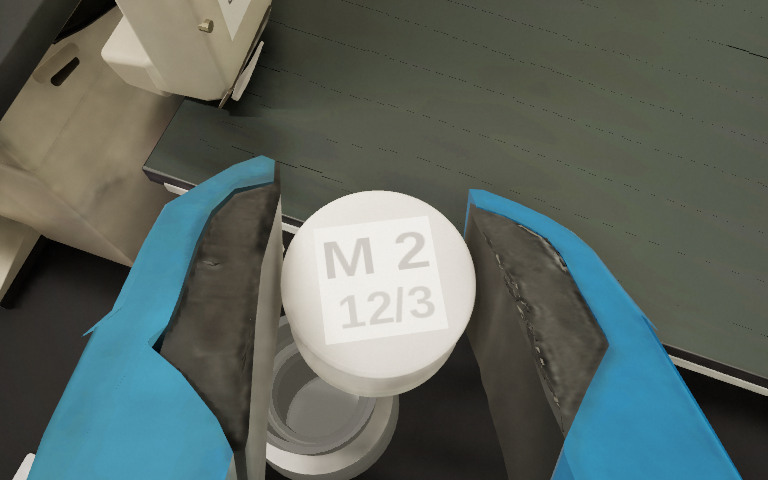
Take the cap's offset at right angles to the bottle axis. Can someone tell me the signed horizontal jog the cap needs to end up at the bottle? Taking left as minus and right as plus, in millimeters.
-16.4 mm
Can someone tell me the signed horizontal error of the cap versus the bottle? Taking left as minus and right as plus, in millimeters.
+16.4 mm
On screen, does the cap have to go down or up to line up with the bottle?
Down
